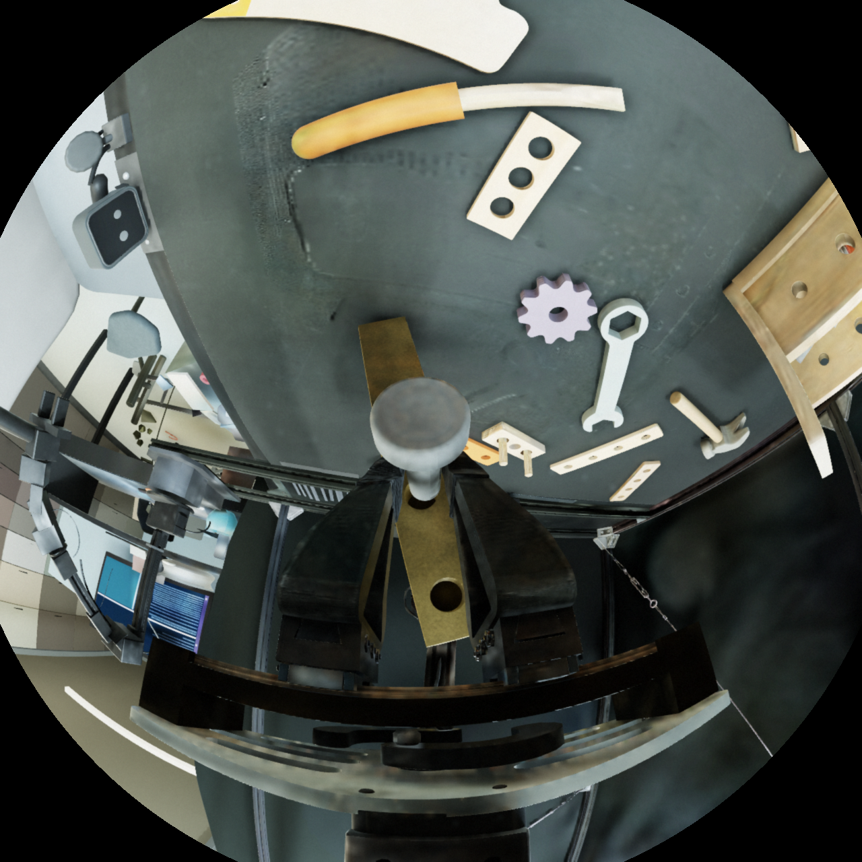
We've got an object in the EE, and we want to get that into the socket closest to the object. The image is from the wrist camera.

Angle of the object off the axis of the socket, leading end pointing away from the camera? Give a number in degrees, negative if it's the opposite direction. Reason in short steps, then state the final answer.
Leading end at (424, 487)
50 mm back along its center line: (420, 421)
If it were straight, that would be at (421, 431)
The difference has a component of 9.6 px farther from the camera
At about 2.64 px/mm, that's 9.6 / 2.64 = 3.6 mm
Its rear end leans asin(3.6 / 50) = 4° that way, so its leading end points closer to the camera
Answer: -4
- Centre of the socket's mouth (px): (420, 493)
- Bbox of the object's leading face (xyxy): [409, 473, 440, 501]
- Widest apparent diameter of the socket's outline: 33 px
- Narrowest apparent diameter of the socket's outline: 31 px
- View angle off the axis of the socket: 20°
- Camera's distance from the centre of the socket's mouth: 15.7 cm
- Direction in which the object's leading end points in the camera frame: [0.01, 0.57, 0.82]
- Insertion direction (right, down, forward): [0.00, 0.51, 0.86]
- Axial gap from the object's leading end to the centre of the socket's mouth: 8.0 mm
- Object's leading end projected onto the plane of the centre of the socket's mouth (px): (425, 493)
